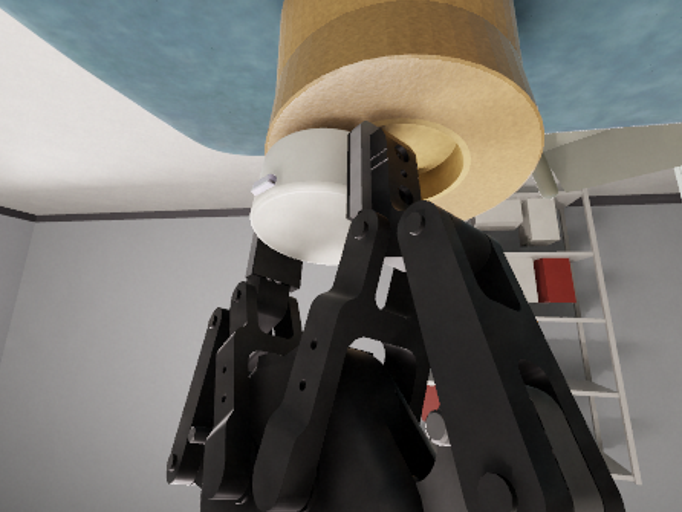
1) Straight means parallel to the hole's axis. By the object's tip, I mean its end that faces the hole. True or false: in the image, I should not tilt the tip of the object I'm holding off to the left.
False

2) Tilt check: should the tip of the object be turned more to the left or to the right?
left

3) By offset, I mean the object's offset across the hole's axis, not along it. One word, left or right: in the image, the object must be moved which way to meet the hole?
right

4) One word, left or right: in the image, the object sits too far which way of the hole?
left

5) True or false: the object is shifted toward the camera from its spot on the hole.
True

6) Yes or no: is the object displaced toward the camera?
Yes

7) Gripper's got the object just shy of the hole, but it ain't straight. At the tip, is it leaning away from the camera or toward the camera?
Away

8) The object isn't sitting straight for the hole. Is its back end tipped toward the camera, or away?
Toward
